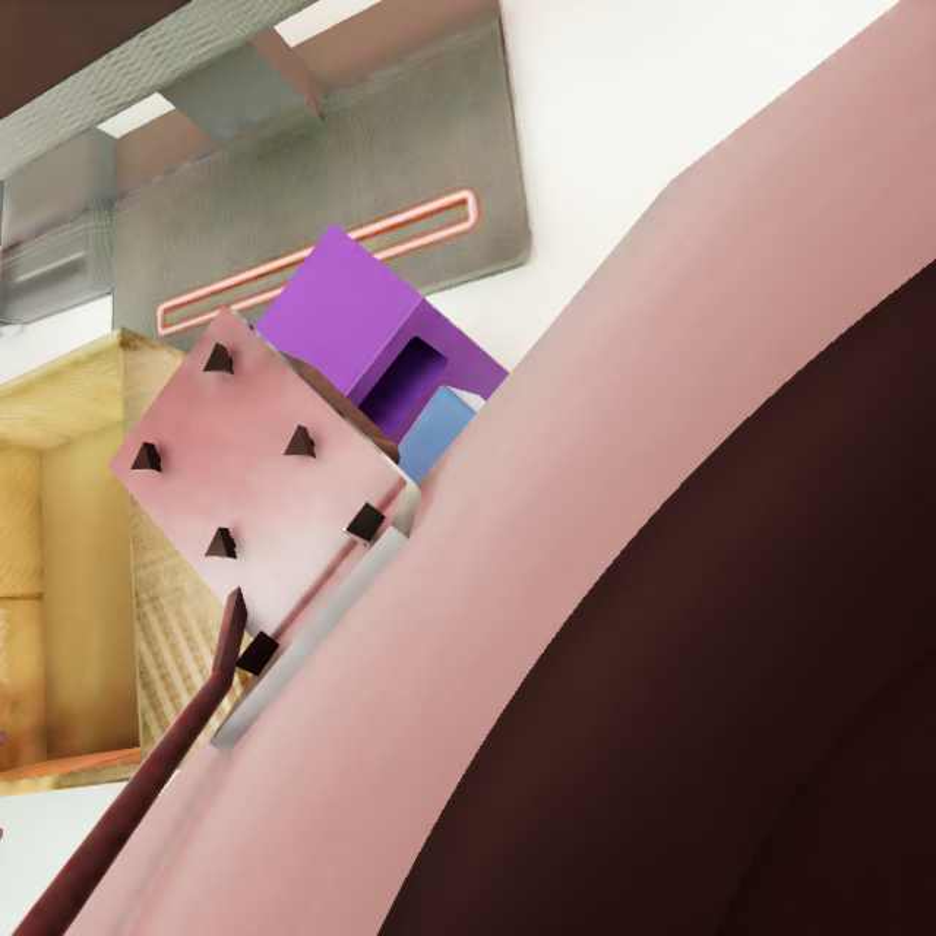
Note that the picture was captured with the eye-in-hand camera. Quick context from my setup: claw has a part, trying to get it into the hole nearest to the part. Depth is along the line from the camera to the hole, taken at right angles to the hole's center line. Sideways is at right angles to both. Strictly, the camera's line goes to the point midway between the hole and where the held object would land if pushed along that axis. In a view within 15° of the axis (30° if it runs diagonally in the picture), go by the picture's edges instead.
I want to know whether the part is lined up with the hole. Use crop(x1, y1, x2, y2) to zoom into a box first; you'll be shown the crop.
crop(300, 250, 550, 500)
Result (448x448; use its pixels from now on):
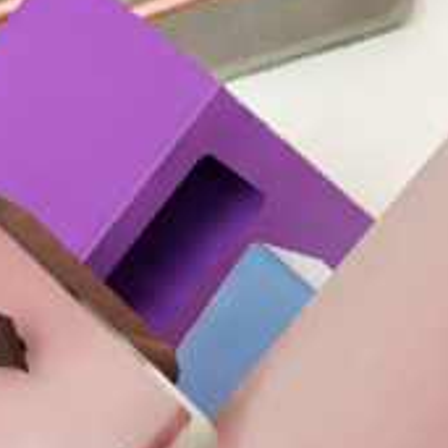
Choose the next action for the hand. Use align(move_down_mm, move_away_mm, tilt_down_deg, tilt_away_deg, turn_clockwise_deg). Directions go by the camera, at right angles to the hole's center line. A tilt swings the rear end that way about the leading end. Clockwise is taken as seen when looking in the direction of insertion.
align(-2.4, 2.0, 0, 0, 8)
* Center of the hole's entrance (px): [164, 269]
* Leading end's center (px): [214, 339]
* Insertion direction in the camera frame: [-0.67, -0.63, 0.40]
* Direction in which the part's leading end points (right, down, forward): [-0.67, -0.63, 0.40]
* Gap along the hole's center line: 16.6 mm
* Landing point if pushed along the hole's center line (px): [149, 276]
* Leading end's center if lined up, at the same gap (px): [230, 332]
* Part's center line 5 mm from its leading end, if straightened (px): [235, 359]
